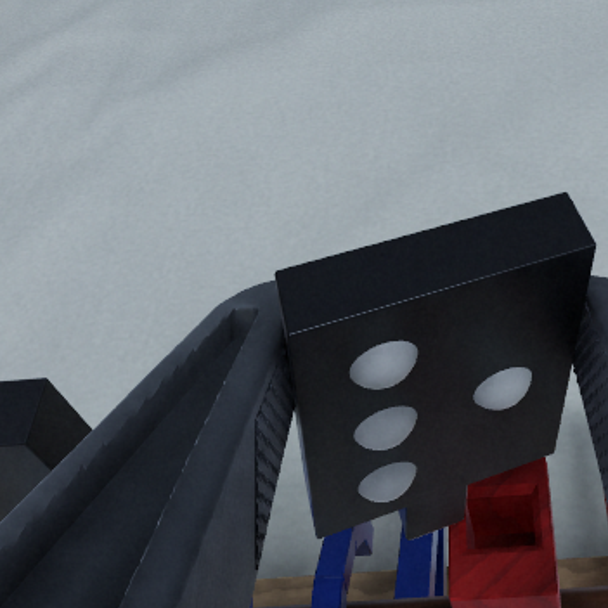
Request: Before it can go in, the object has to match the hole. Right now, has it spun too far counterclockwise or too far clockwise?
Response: counterclockwise
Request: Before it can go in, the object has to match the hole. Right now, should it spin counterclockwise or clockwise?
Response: clockwise
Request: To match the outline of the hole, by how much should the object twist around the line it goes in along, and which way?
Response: Clockwise, 18°.
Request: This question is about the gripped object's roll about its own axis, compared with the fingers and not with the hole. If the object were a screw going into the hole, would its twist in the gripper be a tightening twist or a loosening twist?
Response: It would be a loosening twist of 19 degrees.
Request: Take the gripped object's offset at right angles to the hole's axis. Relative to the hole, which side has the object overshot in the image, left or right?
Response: Left
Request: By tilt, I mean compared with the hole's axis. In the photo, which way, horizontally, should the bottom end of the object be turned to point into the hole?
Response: Right
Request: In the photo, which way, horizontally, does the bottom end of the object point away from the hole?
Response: Left
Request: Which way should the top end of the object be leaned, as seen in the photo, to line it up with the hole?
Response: Left
